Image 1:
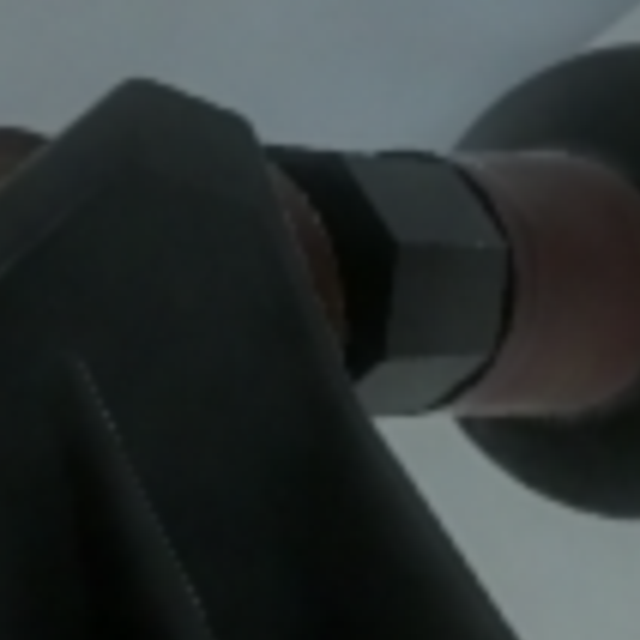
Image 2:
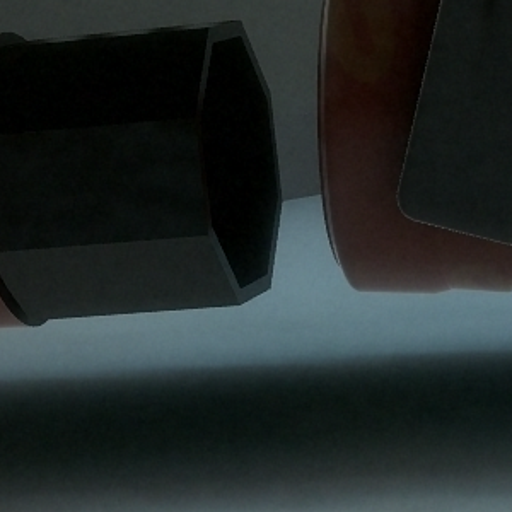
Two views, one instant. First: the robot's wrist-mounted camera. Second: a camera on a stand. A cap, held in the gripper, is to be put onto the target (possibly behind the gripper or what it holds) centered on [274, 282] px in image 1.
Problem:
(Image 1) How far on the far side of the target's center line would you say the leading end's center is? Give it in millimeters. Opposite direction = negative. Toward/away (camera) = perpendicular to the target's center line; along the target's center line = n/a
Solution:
-0.2
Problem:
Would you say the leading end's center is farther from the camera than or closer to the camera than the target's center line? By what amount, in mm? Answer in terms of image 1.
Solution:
0.2 mm closer
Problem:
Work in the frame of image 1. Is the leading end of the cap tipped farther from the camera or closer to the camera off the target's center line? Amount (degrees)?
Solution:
7.8° closer
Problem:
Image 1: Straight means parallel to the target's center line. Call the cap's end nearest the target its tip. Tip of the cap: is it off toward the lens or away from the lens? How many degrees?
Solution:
Toward the lens, 7.8°
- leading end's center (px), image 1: (216, 324)
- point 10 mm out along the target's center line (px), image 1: (207, 282)
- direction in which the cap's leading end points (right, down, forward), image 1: [0.74, -0.01, 0.67]
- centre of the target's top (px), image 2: (240, 160)
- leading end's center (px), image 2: (338, 117)
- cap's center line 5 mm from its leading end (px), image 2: (393, 116)
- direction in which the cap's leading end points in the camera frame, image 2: [-0.99, 0.00, 0.13]
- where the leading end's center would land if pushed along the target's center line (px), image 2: (242, 125)
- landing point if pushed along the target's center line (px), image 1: (276, 321)
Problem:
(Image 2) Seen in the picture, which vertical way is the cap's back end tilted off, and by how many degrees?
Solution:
Down, 4.1°
